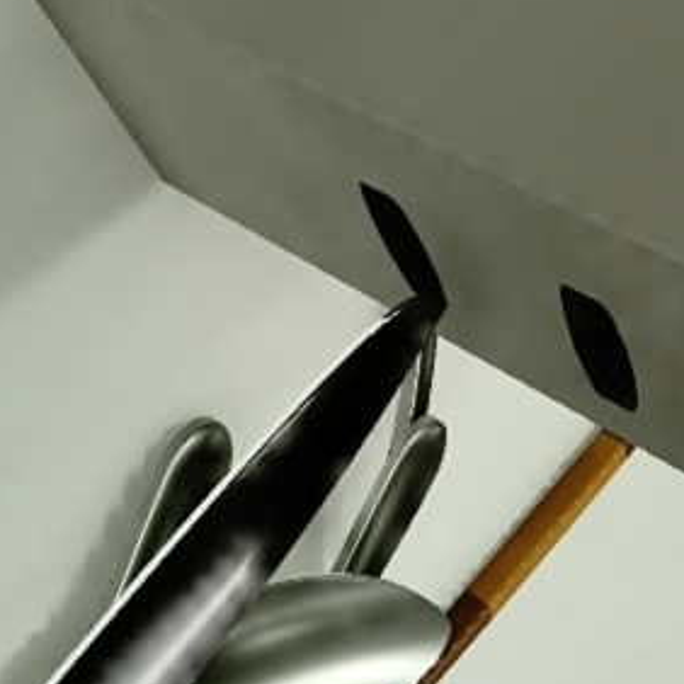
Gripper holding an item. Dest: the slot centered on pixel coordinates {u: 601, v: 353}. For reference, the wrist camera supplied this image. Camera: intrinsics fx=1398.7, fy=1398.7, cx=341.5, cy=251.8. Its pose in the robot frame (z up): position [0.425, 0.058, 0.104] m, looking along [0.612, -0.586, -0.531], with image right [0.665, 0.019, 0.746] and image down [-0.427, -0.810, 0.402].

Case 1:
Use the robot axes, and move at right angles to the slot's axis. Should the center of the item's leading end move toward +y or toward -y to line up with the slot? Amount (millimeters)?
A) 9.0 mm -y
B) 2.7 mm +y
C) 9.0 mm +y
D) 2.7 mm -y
A
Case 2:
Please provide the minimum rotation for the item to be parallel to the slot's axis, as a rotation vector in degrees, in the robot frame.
[-1, 3, -1]
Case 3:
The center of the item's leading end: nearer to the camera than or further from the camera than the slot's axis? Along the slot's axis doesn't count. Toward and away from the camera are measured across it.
nearer
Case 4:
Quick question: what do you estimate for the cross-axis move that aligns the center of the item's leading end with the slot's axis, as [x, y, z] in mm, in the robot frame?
[4.7, -9.0, 10.7]
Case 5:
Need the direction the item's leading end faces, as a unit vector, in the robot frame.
[0.87, 0.49, 0.05]
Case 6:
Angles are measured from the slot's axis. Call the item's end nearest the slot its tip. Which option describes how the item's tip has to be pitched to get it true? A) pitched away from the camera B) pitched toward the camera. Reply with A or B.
A
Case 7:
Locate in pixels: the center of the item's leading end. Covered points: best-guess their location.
(442, 293)
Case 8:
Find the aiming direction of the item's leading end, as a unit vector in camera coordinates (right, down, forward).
[0.63, -0.75, 0.22]
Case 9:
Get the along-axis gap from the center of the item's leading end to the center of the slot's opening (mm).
5.6 mm
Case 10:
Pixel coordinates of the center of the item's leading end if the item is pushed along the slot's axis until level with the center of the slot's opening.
(479, 244)
